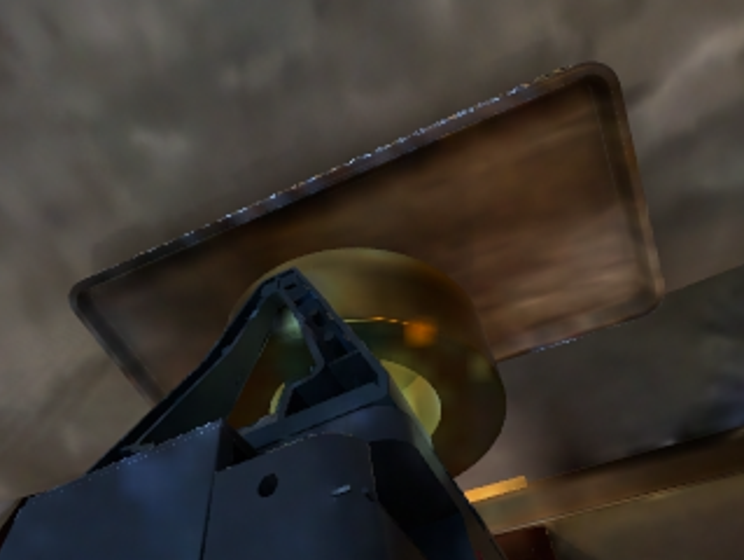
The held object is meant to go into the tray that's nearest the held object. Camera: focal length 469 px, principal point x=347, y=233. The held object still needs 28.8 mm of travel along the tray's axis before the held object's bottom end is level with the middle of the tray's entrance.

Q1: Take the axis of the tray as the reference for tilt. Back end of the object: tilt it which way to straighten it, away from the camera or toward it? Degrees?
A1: Toward the camera, 10°
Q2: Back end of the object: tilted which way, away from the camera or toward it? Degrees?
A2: Away from the camera, 10°
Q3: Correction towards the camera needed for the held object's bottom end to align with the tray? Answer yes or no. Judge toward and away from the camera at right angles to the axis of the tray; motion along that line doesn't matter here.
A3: Yes
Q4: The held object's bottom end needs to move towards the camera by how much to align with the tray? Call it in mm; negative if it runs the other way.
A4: 4.5
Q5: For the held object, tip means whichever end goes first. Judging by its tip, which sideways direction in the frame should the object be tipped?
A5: Right
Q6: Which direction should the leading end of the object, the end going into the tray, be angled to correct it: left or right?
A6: right
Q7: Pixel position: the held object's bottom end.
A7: x=354, y=349
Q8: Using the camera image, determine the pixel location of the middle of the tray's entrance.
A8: x=357, y=300
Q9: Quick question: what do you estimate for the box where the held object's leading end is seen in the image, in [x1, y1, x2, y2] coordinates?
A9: [226, 247, 481, 426]
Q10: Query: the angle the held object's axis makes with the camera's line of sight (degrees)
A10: 48 deg
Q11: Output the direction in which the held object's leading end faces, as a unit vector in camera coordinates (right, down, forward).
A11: [-0.01, -0.55, 0.83]
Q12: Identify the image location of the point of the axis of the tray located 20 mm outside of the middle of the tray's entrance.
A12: x=356, y=327
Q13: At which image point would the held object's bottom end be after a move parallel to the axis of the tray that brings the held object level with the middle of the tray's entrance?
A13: x=355, y=309
